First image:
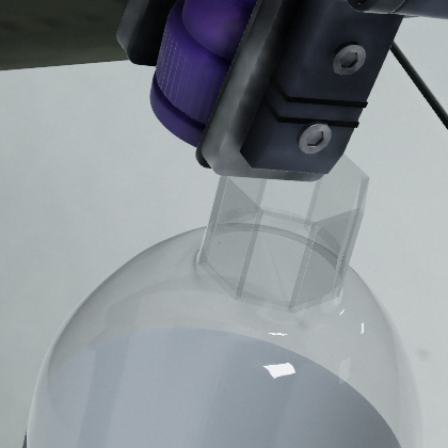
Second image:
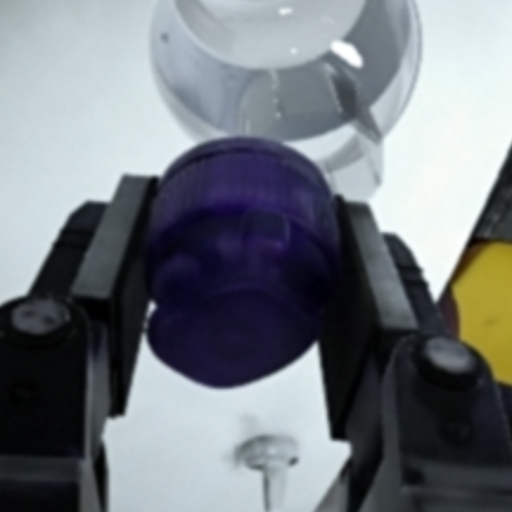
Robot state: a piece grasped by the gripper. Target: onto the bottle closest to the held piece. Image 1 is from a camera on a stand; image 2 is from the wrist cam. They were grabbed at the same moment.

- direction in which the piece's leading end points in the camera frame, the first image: [-0.18, 0.80, 0.58]
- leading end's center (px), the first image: [242, 111]
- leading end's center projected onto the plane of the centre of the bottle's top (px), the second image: [242, 194]
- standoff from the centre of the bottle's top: 5.4 mm
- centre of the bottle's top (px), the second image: [314, 173]

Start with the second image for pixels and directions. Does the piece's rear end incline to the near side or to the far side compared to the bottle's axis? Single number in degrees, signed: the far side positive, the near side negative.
-1

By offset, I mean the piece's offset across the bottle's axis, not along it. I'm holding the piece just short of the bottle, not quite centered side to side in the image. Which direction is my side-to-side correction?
Rightward.

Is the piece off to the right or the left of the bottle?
It's off to the left.
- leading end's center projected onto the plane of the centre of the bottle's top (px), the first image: [236, 136]

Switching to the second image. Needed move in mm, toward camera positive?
2.8 mm

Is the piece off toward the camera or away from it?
away
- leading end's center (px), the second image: [243, 214]
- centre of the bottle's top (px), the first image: [296, 176]

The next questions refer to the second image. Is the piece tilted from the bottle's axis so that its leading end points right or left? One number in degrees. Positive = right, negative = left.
4

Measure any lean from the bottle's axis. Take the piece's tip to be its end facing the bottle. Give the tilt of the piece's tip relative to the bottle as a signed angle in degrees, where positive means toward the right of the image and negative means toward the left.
+4°
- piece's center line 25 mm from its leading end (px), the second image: [237, 325]
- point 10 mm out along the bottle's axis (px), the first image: [308, 130]
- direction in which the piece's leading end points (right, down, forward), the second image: [0.03, -0.64, 0.77]
